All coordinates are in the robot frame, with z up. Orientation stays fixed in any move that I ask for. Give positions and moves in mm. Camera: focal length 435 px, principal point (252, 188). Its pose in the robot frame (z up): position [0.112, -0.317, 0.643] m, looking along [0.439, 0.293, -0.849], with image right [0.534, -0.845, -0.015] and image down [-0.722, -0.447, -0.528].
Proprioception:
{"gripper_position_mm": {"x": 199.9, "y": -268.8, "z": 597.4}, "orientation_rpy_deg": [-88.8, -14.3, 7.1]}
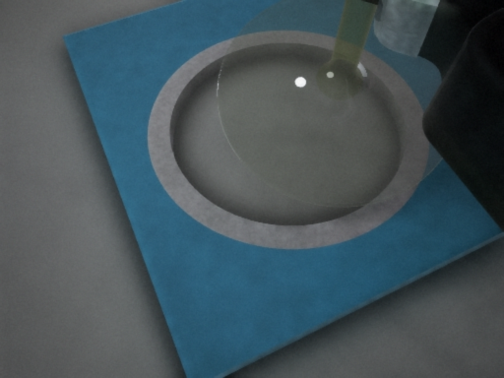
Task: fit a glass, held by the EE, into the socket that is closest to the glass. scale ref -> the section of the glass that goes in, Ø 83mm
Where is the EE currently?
{"x": 199.9, "y": -268.8, "z": 597.4}
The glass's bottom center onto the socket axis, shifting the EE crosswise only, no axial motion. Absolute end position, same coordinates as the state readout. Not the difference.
{"x": 188.9, "y": -256.2, "z": 597.4}
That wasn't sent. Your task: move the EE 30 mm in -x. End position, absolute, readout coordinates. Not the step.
{"x": 169.9, "y": -268.8, "z": 597.4}
